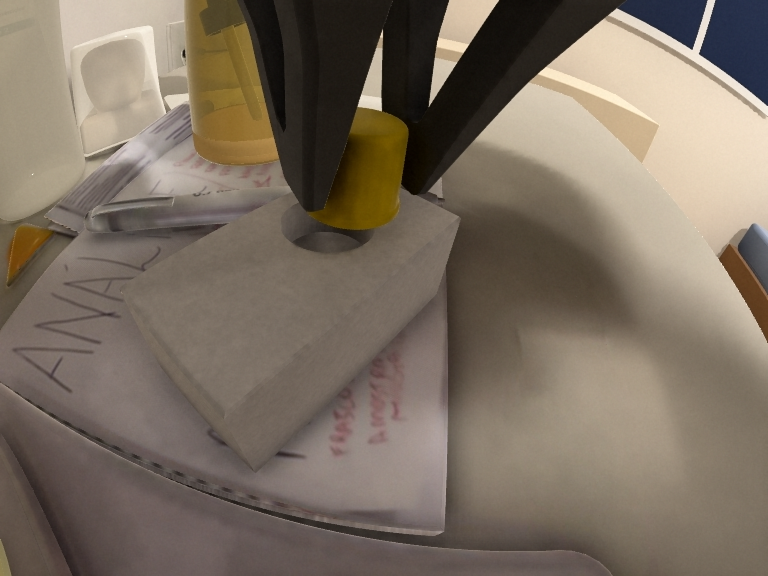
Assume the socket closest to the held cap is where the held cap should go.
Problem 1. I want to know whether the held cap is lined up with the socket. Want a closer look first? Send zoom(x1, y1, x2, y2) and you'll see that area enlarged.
zoom(260, 70, 510, 320)
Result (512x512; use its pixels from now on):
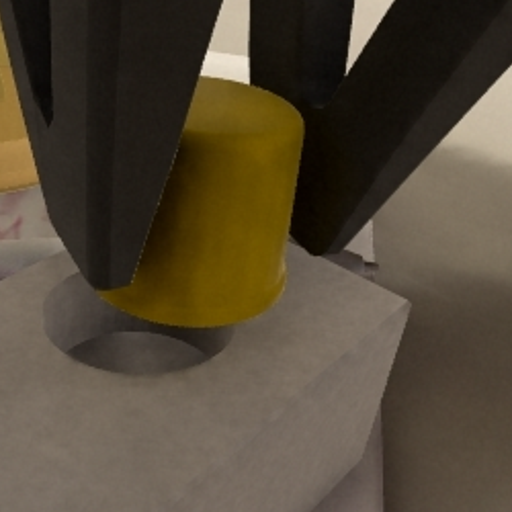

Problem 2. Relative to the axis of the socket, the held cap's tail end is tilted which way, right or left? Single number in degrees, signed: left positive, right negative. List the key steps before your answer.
Leading end at (185,268)
10 mm back along its center line: (195,185)
If it were straight, that would be at (193,184)
The difference has a component of 1.8 px right
At about 9.96 px/mm, that's 1.8 / 9.96 = 0.2 mm
Its tail end leans asin(0.2 / 10) = 1° that way, so its leading end points left
Answer: -1

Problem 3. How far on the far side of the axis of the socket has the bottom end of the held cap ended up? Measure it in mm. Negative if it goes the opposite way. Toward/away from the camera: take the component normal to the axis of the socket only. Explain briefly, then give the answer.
Leading end at (185,268), socket at (139,311)
Gap along the axis ≈ 8.3 mm
Pushed straight in, it lands at (179,329)
Its miss has a component of 15.4 px to the near side
Scale that way ≈ 5.01 px/mm
Offset = 15.4 / 5.01 = 3.1 mm
Answer: -3.1

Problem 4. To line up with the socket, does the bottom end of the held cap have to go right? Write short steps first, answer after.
Leading end at (185,268), socket at (139,311)
Gap along the axis ≈ 8.3 mm
Pushed straight in, it lands at (179,329)
Its miss has a component of 41.1 px right
Scale that way ≈ 8.63 px/mm
Offset = 41.1 / 8.63 = 4.8 mm
Answer: no

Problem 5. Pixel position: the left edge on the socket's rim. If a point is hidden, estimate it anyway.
(41,306)

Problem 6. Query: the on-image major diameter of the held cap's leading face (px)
202 px

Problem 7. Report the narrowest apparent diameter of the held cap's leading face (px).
106 px

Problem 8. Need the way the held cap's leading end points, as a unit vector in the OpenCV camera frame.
[-0.15, 0.70, 0.70]
